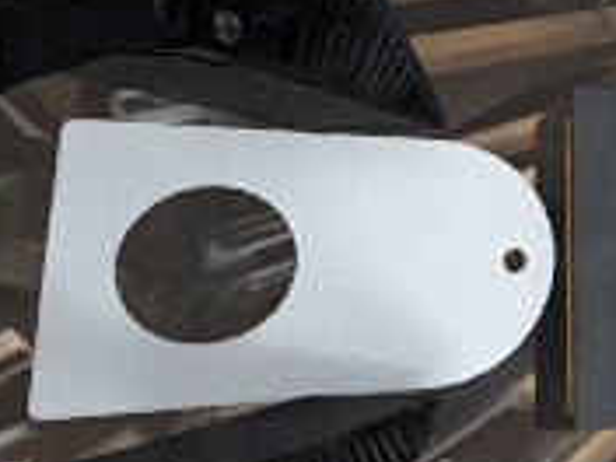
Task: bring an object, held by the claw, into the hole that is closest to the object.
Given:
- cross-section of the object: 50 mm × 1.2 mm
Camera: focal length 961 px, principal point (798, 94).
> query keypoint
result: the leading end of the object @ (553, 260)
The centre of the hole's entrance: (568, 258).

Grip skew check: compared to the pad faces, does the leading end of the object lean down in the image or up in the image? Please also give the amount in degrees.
Down, 1 degree

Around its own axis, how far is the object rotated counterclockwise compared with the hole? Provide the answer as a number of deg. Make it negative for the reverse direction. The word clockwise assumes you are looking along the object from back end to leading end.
-7

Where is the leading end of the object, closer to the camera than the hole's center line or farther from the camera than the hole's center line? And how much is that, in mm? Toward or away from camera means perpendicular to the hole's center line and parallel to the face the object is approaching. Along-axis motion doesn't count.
Can't tell exactly from this view: probably between 1.0 mm closer and 10.0 mm farther. A closer look or another angle would help.

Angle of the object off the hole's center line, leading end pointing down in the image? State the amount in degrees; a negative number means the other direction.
0

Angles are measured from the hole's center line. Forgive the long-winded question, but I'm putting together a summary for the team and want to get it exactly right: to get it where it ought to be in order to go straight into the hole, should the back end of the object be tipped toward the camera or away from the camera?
Away

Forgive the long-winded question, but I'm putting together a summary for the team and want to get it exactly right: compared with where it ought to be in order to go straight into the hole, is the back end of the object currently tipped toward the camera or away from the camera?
Toward

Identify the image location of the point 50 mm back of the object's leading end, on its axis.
(300, 263)

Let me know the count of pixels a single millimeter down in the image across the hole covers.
4.7

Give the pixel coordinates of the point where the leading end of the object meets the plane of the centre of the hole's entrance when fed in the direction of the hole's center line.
(564, 260)

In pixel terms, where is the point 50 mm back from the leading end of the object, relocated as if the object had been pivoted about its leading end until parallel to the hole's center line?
(298, 261)
